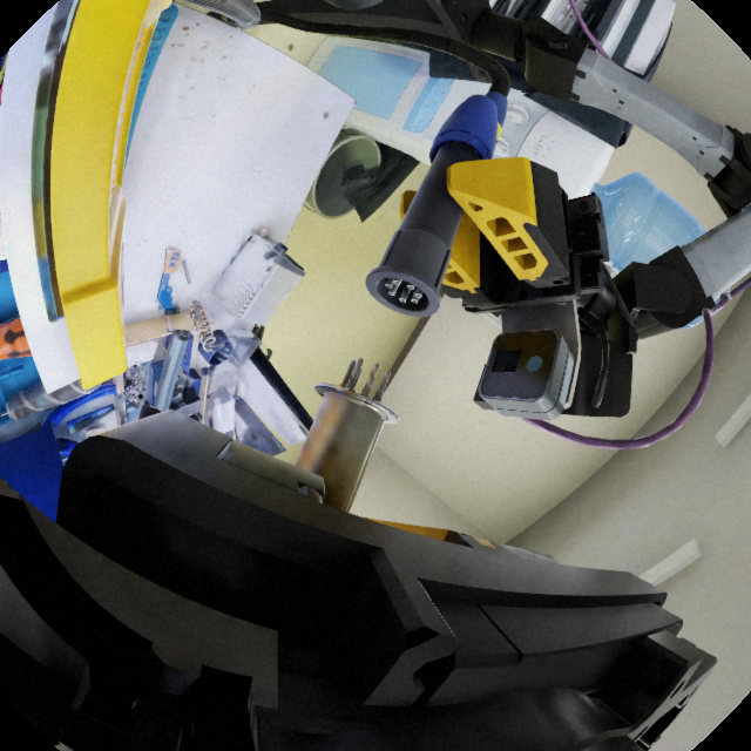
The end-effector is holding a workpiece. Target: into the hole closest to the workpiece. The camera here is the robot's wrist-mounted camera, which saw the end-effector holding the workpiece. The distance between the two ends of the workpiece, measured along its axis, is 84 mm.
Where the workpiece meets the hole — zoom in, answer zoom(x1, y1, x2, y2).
zoom(190, 170, 570, 550)
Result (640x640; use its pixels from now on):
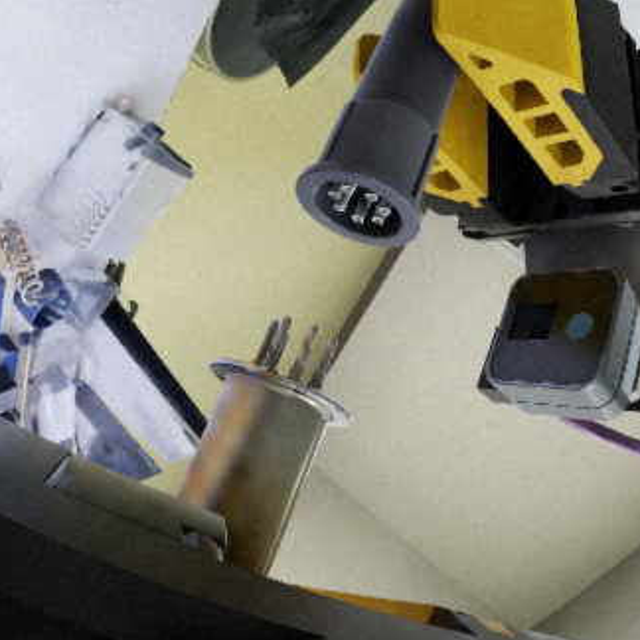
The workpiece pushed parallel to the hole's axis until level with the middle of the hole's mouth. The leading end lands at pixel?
[362, 198]
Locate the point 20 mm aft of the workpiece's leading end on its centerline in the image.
[266, 427]
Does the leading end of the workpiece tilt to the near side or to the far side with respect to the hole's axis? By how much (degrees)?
far side, 2 deg
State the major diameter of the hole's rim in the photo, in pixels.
95 px
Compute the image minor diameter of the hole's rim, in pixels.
45 px
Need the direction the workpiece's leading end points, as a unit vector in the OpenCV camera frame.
[0.36, -0.89, 0.28]
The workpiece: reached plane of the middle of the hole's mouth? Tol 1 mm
no
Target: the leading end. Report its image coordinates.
[306, 332]
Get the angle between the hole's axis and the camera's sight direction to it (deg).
61 deg
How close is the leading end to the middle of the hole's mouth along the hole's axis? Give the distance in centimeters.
3.24 cm
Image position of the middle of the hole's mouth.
[356, 211]
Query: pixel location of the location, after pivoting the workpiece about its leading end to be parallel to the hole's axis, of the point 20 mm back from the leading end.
[266, 427]
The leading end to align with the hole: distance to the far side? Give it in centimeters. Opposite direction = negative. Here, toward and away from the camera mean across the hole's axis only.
0.66
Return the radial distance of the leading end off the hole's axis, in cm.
0.66 cm
